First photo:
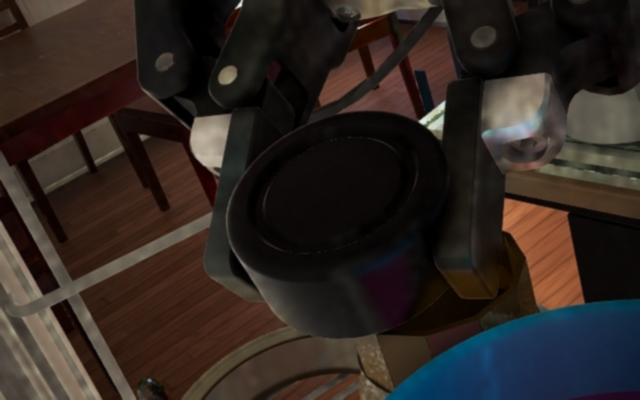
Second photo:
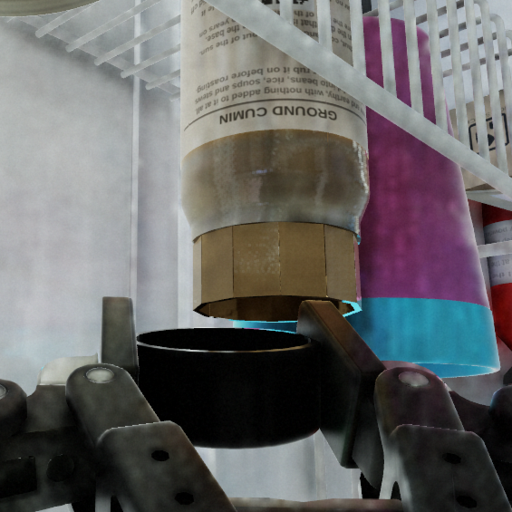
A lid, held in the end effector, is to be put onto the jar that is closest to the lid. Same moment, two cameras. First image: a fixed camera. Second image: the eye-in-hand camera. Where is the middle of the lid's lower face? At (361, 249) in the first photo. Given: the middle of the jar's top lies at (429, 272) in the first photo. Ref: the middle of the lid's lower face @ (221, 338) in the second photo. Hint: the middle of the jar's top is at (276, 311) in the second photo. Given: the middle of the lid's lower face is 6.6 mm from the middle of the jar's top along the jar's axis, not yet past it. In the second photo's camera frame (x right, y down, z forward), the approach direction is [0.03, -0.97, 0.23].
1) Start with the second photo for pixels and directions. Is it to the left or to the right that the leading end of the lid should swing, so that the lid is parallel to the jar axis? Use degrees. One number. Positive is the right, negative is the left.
-1

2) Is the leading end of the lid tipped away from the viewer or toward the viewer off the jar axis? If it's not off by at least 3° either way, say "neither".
Toward

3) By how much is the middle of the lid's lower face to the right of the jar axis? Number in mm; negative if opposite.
-12

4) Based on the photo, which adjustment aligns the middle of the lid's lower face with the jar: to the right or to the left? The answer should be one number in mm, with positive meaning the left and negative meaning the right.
-12

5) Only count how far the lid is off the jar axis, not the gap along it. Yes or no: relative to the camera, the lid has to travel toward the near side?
No
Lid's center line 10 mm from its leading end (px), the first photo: (346, 216)
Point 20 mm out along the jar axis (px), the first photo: (404, 188)
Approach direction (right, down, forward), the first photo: [0.30, 0.83, 0.47]
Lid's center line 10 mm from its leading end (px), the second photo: (221, 381)
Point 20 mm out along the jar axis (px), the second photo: (278, 399)
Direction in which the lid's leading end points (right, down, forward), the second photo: [-0.01, -1.00, -0.01]
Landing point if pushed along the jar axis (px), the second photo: (221, 309)
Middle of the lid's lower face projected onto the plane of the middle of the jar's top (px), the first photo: (370, 275)
